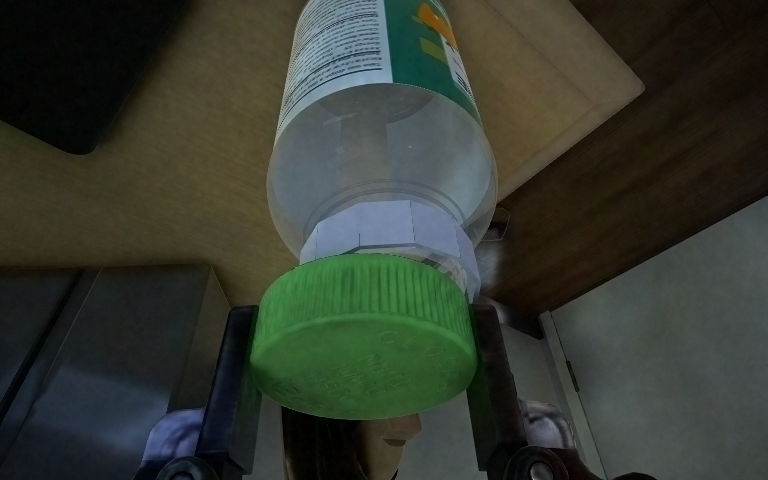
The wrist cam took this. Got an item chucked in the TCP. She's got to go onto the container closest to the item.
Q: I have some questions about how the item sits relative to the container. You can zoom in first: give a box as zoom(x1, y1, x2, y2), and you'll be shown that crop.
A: zoom(130, 100, 510, 480)
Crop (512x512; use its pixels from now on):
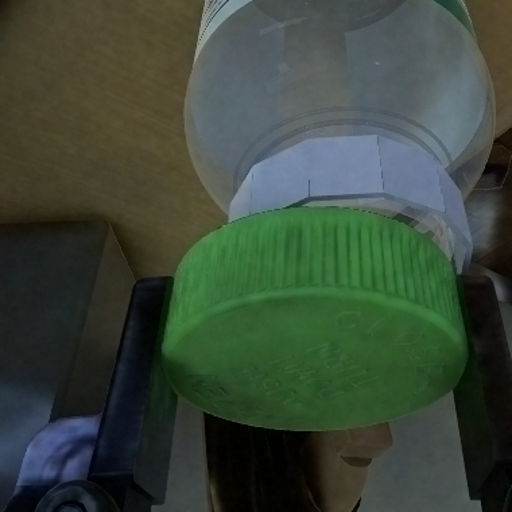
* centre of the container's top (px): (349, 272)
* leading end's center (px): (315, 294)
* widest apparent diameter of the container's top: 248 px
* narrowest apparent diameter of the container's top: 137 px
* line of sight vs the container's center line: 57°
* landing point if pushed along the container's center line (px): (315, 281)
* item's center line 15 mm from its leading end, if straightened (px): (317, 359)

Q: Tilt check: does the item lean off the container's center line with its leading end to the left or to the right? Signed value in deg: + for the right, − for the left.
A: 1

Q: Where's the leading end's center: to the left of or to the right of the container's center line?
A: left

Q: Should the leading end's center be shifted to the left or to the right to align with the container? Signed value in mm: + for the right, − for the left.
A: 7.4

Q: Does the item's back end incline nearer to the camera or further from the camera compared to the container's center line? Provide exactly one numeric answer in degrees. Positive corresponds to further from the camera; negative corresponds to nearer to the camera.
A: -1

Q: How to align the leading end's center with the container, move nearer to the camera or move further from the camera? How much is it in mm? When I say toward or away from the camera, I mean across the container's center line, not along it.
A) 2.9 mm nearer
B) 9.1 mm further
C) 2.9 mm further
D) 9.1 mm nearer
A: A

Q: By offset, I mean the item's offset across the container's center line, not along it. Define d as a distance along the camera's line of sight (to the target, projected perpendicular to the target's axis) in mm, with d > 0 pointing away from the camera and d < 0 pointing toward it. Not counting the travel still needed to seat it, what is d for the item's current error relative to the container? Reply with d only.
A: 2.9
